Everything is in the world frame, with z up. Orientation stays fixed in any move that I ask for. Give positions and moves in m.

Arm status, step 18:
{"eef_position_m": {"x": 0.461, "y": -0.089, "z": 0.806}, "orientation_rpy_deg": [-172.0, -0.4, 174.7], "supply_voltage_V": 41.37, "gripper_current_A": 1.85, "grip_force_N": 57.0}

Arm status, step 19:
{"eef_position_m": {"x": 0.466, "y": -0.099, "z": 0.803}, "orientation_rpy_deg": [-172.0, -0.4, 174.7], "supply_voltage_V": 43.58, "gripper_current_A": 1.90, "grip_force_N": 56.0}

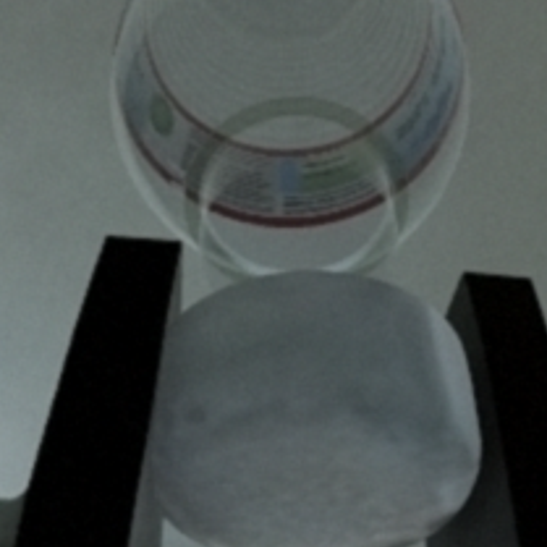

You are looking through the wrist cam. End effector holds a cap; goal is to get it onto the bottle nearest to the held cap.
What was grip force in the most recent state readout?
56.0 N

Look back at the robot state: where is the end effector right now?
{"x": 0.466, "y": -0.099, "z": 0.803}

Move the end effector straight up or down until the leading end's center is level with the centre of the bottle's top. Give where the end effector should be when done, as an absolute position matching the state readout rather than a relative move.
{"x": 0.466, "y": -0.099, "z": 0.783}

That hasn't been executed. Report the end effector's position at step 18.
{"x": 0.461, "y": -0.089, "z": 0.806}
